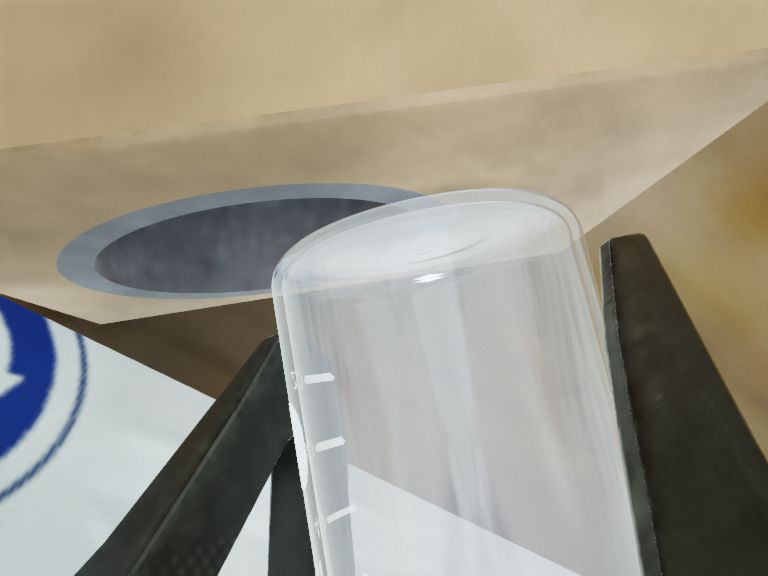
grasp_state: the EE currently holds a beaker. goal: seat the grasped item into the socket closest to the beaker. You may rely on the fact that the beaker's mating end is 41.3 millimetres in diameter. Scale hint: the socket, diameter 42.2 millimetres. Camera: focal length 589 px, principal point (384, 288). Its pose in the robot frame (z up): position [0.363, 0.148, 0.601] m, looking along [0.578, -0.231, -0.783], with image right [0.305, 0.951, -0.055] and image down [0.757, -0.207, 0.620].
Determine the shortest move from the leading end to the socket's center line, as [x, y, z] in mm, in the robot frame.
[-4.4, -19.5, 4.1]

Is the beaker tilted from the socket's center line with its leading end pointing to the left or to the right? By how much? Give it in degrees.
0.9° left

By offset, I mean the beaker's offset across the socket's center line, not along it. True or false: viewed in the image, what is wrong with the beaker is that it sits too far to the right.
True

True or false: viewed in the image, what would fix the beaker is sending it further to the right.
False

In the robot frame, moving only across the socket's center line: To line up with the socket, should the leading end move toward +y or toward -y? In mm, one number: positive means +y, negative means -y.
-19.5

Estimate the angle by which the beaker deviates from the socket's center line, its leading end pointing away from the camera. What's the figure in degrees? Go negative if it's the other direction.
-0.2

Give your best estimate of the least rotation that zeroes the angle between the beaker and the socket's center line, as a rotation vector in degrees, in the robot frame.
[1, 0, -1]
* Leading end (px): (418, 235)
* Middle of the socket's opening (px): (268, 255)
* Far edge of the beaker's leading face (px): (409, 266)
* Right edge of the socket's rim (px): (423, 231)
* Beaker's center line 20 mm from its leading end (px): (448, 381)

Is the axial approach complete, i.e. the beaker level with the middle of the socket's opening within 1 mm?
Yes
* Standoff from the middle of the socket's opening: 0.4 mm
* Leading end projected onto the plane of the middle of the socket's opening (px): (418, 232)
